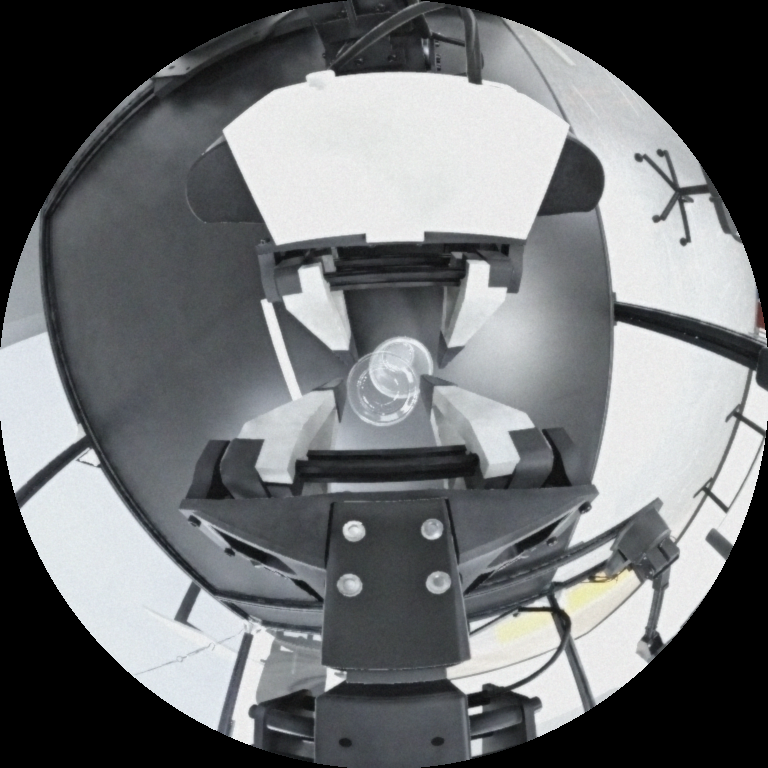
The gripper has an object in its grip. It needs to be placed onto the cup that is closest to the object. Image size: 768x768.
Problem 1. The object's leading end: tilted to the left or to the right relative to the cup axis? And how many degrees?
2° left

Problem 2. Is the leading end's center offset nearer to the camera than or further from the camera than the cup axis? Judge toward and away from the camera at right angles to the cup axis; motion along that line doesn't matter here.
Further

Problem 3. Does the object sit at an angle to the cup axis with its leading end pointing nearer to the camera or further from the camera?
Further

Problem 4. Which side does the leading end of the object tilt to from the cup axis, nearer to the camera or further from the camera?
Further

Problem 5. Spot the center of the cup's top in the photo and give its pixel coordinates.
(401, 369)

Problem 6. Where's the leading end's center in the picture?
(383, 388)

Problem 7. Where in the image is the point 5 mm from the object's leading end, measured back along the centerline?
(383, 389)

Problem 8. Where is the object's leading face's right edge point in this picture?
(420, 384)

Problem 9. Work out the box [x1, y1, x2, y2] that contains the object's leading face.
[346, 351, 419, 425]

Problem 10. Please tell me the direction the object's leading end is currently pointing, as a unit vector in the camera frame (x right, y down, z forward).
[0.00, -0.03, 1.00]

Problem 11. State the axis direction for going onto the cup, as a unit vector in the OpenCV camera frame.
[-0.01, -0.35, 0.94]

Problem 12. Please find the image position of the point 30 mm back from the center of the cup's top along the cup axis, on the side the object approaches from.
(404, 384)

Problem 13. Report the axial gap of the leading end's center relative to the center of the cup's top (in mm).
13

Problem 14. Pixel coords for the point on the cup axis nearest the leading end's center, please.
(402, 375)

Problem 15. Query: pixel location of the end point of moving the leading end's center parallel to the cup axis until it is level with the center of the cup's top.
(383, 381)

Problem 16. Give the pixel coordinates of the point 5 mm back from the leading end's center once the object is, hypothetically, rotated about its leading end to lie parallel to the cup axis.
(383, 391)

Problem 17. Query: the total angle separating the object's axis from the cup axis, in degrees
19
